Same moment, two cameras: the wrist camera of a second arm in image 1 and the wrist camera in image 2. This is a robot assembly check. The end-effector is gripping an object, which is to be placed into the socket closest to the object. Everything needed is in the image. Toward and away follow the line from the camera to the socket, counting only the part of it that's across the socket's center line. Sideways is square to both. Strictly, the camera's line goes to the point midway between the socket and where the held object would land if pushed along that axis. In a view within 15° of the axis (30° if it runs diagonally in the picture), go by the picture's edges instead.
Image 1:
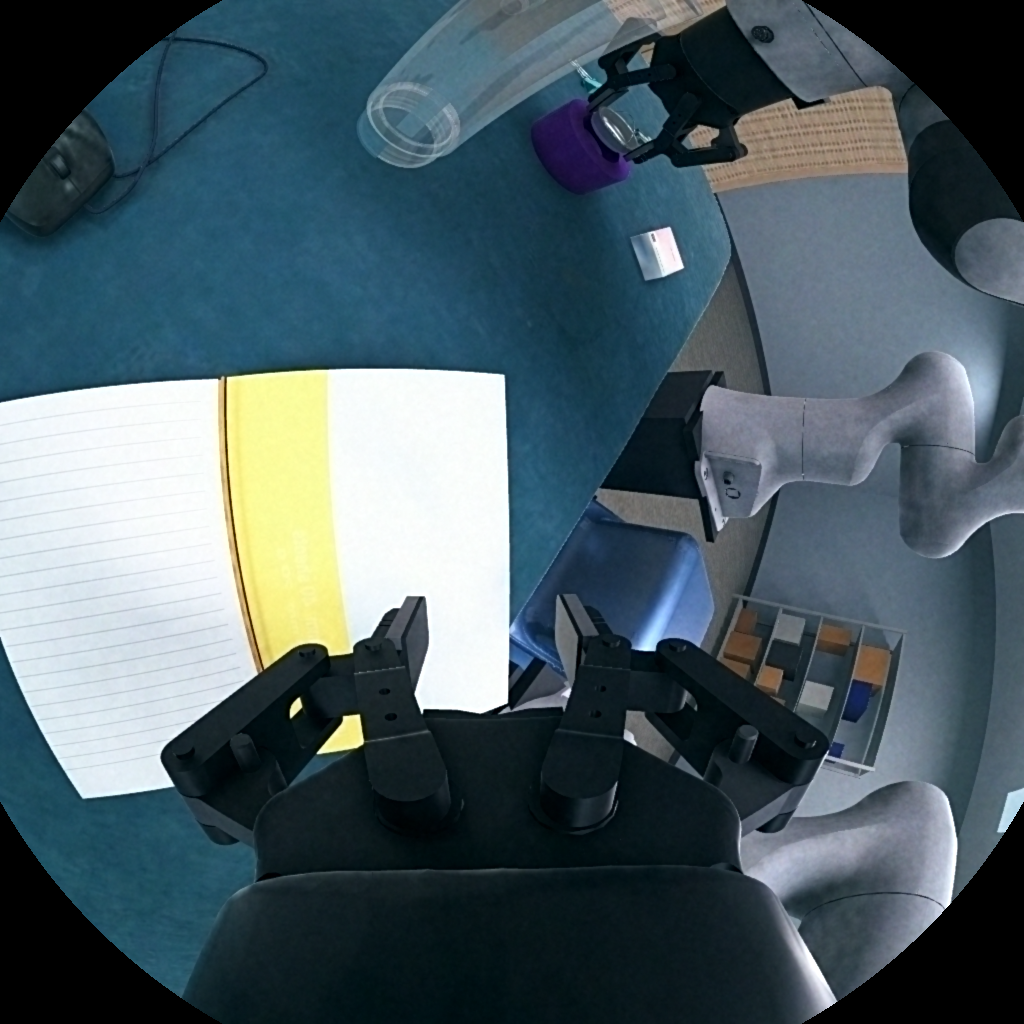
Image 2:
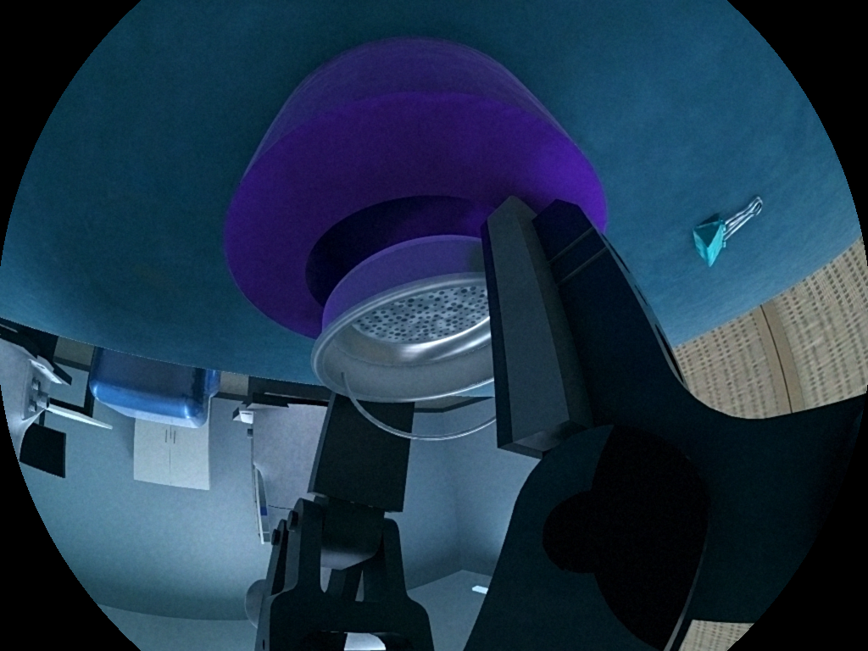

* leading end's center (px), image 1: [606, 135]
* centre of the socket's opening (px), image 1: [602, 138]
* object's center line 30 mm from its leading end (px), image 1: [633, 120]
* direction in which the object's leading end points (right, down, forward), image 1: [-0.62, -0.04, 0.79]
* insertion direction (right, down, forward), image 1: [-0.68, -0.12, 0.72]
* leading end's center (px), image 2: [428, 301]
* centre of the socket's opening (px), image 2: [421, 282]
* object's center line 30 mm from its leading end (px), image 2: [458, 432]
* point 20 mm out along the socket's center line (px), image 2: [430, 364]
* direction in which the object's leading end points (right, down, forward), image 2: [-0.19, -0.85, 0.50]
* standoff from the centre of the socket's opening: 5.3 mm
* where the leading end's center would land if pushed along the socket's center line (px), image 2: [426, 281]
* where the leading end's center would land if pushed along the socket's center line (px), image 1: [601, 137]

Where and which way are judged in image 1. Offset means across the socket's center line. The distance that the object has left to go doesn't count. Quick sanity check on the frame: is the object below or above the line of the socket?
Above

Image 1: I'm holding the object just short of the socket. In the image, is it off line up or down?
up

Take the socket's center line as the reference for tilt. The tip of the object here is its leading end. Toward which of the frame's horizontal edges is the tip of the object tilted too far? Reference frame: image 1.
Toward the bottom edge
